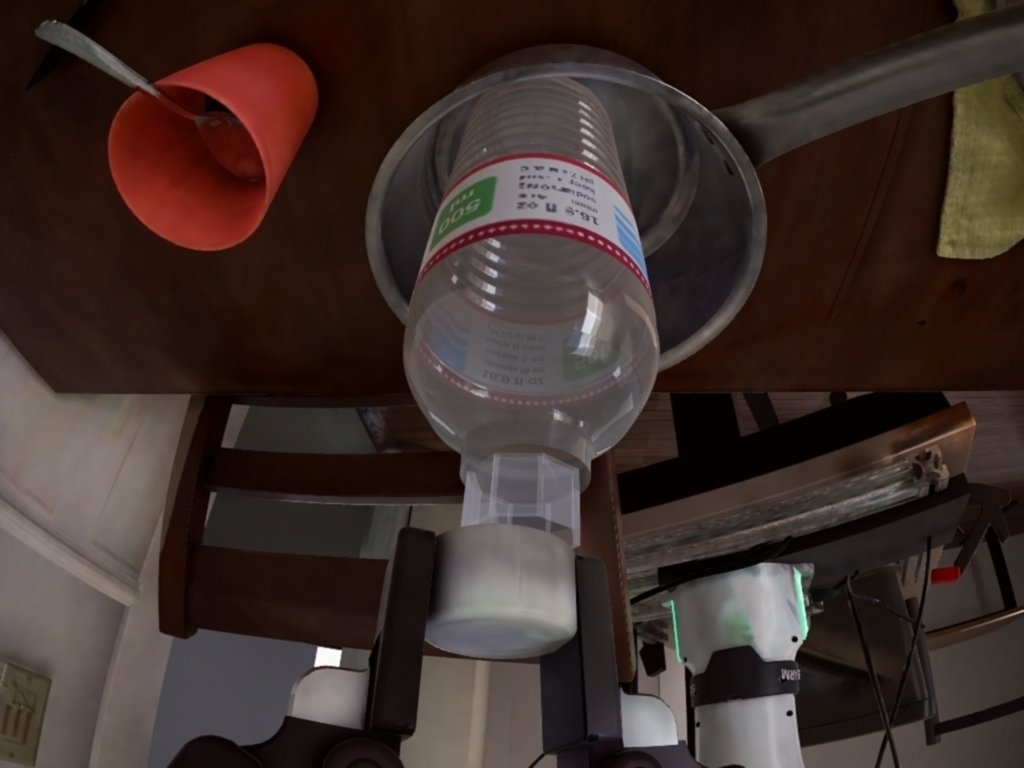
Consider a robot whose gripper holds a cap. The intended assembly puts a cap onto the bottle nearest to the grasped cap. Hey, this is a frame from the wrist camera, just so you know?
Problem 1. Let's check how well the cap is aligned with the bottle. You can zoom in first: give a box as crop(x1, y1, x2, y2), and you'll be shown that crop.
crop(370, 420, 670, 720)
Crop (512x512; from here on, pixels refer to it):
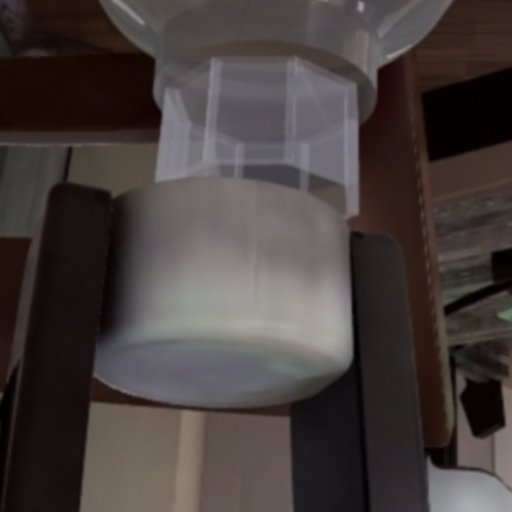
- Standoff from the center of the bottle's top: 4.6 mm
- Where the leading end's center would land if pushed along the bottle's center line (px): x=223, y=203
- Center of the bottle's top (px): x=259, y=200
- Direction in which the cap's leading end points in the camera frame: [0.01, -0.70, 0.71]
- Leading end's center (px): x=220, y=239

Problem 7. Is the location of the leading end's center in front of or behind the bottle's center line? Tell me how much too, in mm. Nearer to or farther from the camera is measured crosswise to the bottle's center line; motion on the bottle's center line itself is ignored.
1.5 mm behind
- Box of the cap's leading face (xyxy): [91, 174, 349, 289]
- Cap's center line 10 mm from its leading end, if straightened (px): x=214, y=321

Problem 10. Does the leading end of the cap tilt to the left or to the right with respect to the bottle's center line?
Left

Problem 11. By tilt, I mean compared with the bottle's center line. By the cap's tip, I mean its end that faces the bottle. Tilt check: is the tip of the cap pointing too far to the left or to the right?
left
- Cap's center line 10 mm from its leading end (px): x=217, y=318
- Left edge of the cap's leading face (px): x=91, y=233

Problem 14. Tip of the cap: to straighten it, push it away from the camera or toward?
Toward
